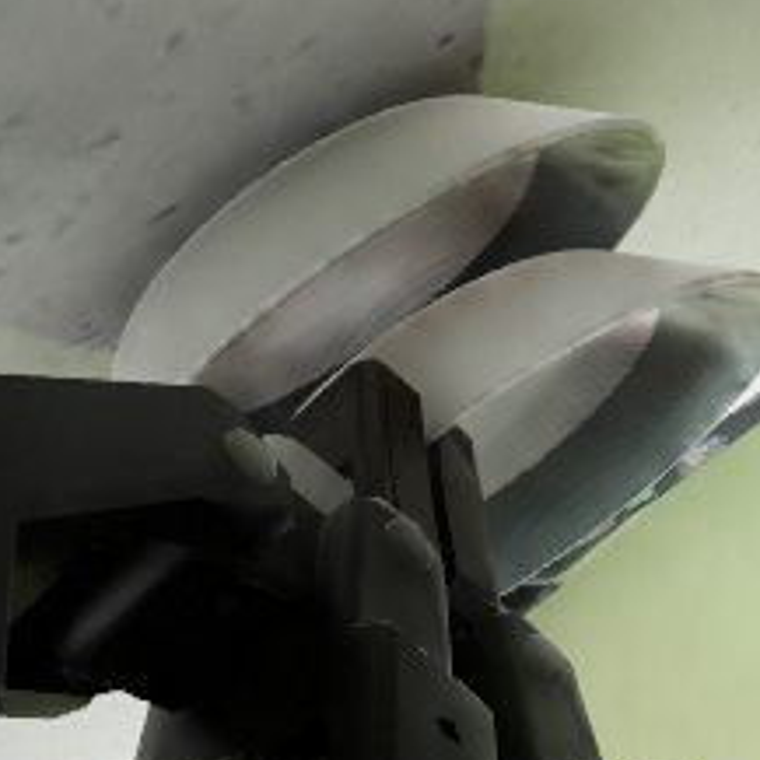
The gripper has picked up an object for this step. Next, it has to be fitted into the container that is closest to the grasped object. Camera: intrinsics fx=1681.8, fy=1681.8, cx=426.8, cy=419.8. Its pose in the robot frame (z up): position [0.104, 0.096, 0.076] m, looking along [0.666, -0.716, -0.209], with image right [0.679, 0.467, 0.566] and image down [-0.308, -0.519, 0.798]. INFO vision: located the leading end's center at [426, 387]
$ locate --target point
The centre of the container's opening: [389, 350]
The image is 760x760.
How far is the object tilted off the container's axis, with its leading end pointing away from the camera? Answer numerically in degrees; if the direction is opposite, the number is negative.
5.7
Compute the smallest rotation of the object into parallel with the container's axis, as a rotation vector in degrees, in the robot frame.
[4, 4, 0]
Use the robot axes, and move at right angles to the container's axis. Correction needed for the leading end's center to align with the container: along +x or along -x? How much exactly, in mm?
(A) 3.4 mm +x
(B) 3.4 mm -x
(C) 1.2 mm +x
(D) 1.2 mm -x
B
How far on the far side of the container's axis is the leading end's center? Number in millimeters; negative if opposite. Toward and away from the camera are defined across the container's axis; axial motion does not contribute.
3.8
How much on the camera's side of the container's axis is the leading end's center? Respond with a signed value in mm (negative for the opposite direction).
-3.8
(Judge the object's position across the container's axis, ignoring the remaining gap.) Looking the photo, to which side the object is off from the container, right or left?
Right
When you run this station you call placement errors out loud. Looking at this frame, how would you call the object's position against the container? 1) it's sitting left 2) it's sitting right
2
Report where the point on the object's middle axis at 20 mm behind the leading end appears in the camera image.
[512, 506]
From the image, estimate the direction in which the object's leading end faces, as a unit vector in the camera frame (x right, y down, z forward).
[-0.55, -0.78, 0.30]
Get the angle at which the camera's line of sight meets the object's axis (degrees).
71.3 deg
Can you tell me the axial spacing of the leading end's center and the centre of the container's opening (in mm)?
6.1 mm
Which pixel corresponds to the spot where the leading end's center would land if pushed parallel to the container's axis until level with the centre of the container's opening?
[400, 351]
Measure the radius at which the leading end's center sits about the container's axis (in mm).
4.0 mm
